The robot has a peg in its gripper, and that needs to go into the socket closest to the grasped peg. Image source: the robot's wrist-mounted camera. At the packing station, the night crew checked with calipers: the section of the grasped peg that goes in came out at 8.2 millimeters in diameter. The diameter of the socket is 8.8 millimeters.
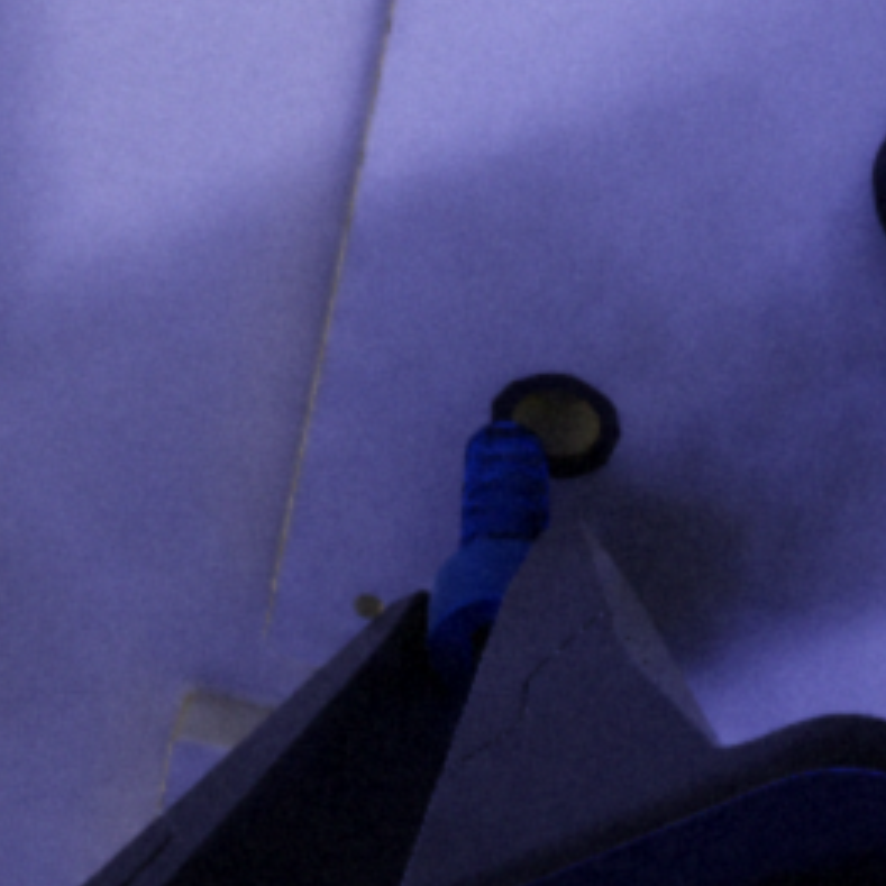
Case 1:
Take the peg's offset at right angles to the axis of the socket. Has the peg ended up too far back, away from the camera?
Yes
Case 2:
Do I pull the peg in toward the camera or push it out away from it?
Pull it in toward the camera, 1.9 mm.
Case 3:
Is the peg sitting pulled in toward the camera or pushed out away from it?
Pushed out away from the camera, 1.9 mm.
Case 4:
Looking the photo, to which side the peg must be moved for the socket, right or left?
Right
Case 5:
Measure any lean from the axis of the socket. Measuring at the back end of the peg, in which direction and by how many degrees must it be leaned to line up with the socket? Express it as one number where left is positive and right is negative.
+4.9°
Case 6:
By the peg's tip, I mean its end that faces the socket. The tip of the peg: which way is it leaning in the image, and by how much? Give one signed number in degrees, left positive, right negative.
4.9°
